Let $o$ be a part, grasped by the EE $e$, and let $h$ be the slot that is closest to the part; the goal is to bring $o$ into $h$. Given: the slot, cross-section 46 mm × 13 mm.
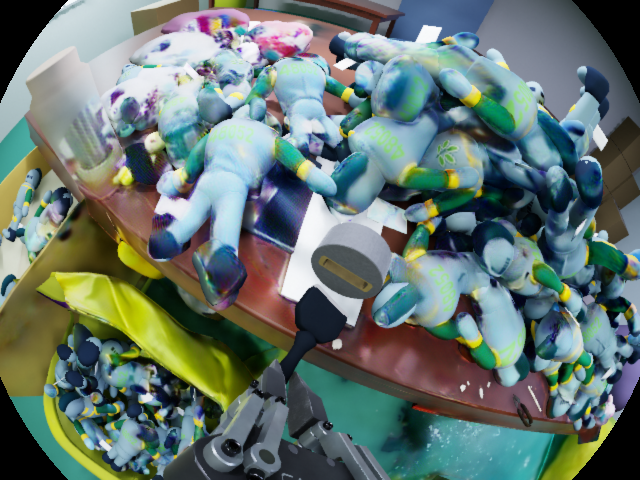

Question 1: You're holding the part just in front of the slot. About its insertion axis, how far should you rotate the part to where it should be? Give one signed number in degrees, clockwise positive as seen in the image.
-21°

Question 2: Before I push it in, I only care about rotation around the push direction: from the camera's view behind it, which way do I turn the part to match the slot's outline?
Counterclockwise

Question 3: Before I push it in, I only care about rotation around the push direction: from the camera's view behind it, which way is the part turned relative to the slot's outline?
Clockwise

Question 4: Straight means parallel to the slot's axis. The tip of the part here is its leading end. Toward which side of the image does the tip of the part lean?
Right

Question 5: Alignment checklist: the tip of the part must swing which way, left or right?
left

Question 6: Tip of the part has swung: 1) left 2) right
2
